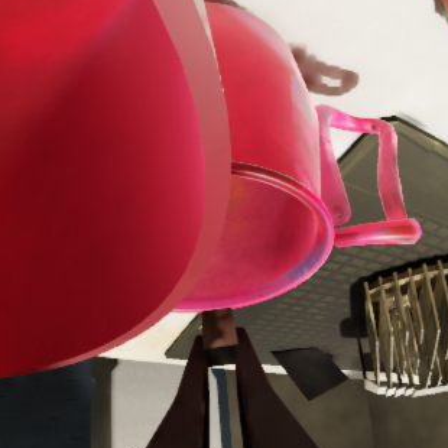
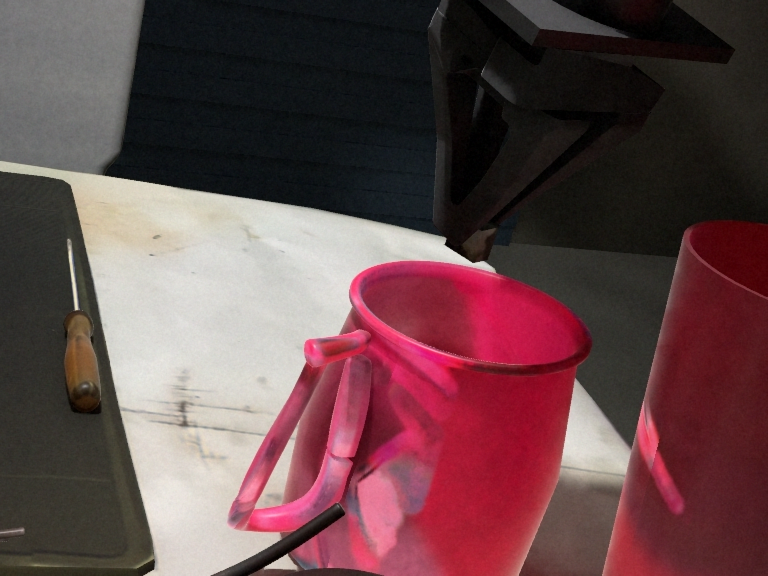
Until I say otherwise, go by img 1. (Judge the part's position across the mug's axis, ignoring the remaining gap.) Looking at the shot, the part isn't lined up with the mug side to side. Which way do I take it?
Left

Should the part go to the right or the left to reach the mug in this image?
The left

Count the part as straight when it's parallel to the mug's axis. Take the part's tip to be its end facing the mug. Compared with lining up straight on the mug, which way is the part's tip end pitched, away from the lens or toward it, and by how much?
Away from the lens, 4°

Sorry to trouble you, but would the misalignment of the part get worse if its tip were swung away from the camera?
Yes

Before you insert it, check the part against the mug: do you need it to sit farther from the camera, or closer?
Closer

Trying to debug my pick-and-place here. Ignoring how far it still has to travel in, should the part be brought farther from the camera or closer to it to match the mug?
Closer
